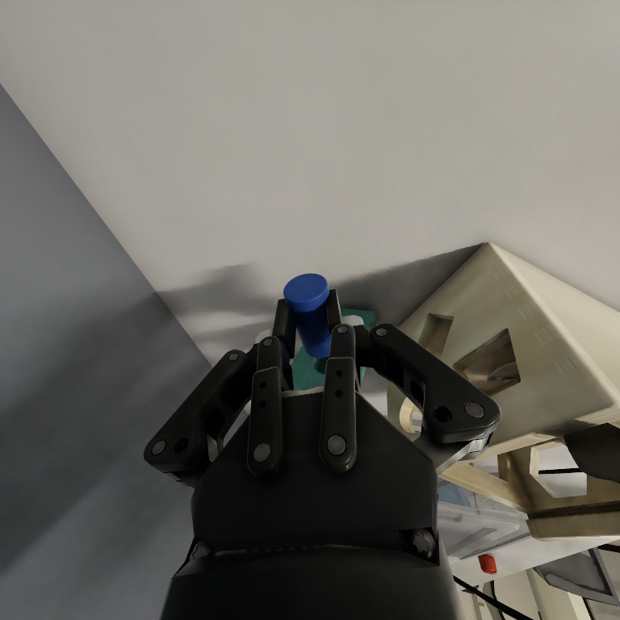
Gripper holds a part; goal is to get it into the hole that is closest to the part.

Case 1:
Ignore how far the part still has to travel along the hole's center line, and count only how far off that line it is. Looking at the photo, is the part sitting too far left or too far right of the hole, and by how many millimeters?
Too far left, 2.8 mm
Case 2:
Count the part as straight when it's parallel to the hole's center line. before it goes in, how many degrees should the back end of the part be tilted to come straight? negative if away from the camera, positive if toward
-5°
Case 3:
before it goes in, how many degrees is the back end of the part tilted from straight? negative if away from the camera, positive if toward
+5°
